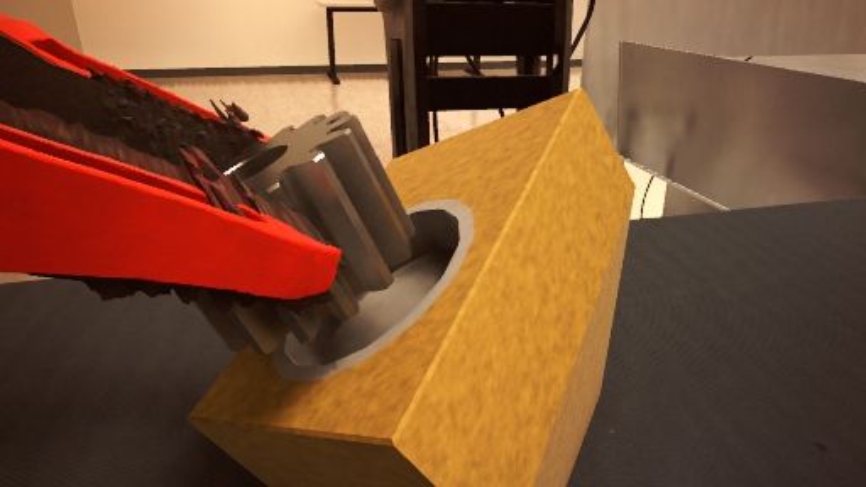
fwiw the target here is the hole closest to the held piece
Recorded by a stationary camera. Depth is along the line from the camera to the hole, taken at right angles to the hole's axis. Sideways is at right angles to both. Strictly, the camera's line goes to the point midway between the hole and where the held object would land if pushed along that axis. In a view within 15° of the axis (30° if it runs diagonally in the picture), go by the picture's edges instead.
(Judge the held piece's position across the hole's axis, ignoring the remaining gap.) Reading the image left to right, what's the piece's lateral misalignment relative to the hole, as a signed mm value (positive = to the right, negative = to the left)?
-7.2 mm
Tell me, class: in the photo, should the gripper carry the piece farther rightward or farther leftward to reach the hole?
It should carry it farther rightward.
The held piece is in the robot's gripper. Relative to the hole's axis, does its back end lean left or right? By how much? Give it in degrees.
9 degrees right
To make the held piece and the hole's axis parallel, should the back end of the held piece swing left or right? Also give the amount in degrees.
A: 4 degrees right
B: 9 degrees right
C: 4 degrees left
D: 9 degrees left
D
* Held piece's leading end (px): (319,278)
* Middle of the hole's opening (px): (369,280)
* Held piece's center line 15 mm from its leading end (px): (280,216)
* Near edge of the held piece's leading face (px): (350,320)
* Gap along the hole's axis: 7.7 mm
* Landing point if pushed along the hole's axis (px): (343,305)
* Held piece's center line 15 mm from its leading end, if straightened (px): (268,223)
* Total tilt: 10 degrees
